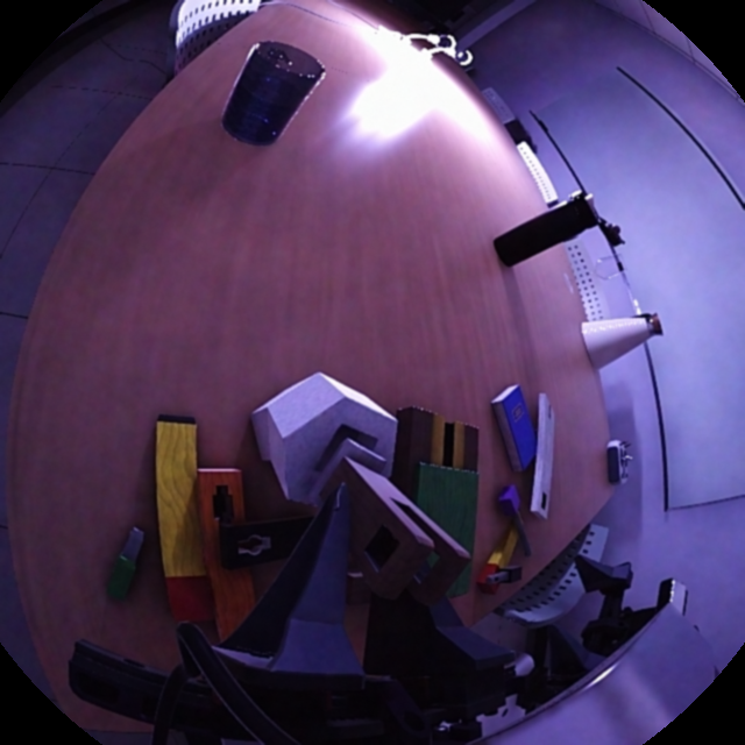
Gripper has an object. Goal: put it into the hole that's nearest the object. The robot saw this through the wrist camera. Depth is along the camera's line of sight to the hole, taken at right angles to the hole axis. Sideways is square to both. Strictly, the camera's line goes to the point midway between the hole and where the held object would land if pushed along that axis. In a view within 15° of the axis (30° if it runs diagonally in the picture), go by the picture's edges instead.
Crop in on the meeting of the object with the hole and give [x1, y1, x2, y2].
[250, 430, 510, 690]
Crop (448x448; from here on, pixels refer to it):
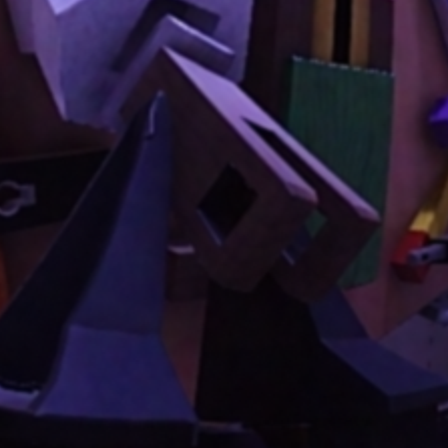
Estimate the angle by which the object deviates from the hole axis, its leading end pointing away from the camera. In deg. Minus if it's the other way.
13
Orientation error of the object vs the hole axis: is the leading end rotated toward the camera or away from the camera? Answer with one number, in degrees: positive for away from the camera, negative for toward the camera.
13
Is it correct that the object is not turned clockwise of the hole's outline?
No
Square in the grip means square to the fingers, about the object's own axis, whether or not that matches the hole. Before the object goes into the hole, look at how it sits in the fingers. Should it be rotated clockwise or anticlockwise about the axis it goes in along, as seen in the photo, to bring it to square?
It should be rotated anticlockwise.
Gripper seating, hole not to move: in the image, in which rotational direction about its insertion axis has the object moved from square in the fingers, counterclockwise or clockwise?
Clockwise
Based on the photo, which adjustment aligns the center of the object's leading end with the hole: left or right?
right
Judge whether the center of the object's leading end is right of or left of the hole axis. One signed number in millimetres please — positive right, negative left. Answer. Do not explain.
-4.3
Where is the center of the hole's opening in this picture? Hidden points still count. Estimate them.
x=161, y=53
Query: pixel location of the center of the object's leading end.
x=166, y=82
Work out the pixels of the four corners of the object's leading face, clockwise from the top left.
x=163, y=11, x=232, y=51, x=168, y=146, x=96, y=113
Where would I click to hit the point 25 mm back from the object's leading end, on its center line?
x=196, y=121
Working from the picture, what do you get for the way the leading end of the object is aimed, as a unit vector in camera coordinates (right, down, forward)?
[-0.37, -0.10, 0.92]
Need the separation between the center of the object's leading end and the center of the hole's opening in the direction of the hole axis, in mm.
12.3 mm
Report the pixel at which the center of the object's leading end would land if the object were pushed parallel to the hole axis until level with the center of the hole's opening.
x=149, y=61
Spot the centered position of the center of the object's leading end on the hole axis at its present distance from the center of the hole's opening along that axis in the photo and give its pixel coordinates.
x=178, y=74
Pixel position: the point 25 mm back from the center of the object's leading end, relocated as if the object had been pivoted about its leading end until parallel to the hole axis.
x=206, y=133
